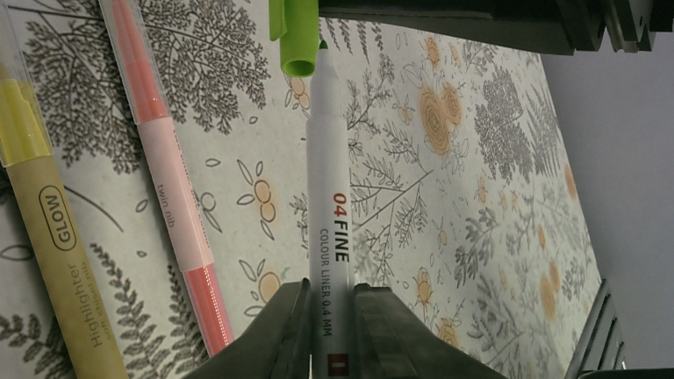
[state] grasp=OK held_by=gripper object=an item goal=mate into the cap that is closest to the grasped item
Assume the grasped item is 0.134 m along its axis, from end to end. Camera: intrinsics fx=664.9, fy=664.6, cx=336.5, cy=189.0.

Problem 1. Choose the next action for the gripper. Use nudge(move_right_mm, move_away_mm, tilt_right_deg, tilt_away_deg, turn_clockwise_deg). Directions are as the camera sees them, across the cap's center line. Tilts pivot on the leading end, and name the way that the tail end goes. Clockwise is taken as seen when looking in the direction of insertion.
nudge(-6.5, 17.4, 0, 0, 0)
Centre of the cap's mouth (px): [299, 67]
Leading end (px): [323, 39]
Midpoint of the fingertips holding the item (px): [330, 281]
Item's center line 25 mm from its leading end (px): [326, 128]
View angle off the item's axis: 58°
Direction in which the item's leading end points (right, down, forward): [-0.04, -0.94, 0.33]
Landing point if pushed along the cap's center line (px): [323, 33]
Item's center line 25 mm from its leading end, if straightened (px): [326, 128]
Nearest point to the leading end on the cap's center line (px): [300, 74]
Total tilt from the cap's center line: 0°
